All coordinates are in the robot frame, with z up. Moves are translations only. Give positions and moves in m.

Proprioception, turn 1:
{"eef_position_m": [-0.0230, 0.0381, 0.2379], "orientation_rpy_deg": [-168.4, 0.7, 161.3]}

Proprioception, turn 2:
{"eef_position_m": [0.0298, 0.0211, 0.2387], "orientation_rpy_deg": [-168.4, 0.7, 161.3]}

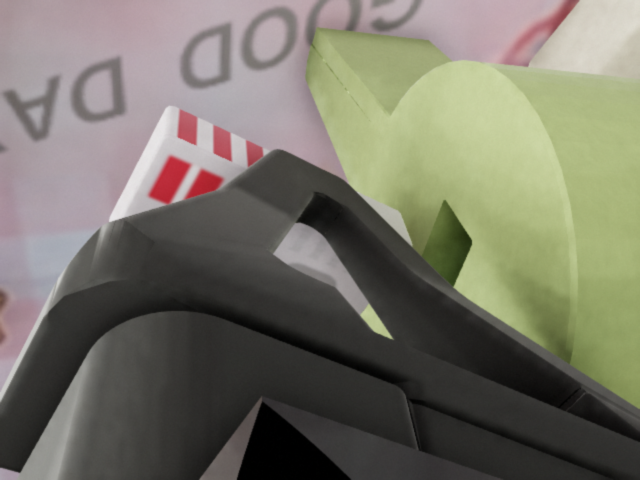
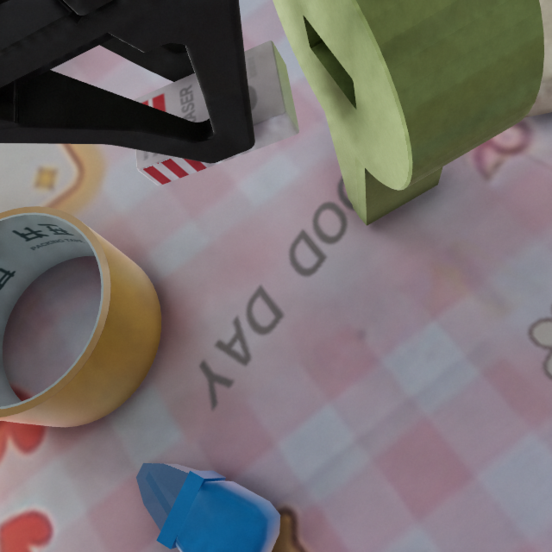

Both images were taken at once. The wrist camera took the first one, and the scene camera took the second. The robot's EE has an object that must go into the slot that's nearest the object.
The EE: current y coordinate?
0.0211
